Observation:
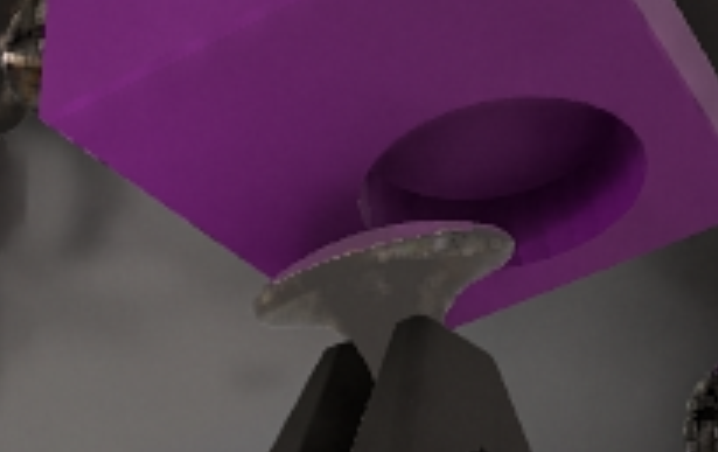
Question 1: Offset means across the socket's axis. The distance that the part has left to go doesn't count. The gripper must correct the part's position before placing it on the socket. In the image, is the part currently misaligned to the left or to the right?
To the left
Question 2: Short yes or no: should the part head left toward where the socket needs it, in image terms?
No
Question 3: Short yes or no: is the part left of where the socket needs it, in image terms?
Yes
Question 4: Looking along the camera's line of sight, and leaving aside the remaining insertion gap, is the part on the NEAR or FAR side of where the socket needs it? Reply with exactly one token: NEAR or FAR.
NEAR
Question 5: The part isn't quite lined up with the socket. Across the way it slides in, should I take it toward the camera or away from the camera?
away
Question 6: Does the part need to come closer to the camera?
No.
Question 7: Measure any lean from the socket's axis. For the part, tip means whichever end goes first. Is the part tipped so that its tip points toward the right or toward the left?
Its tip points toward the left.
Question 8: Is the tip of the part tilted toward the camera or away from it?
toward
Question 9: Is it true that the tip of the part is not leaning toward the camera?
No
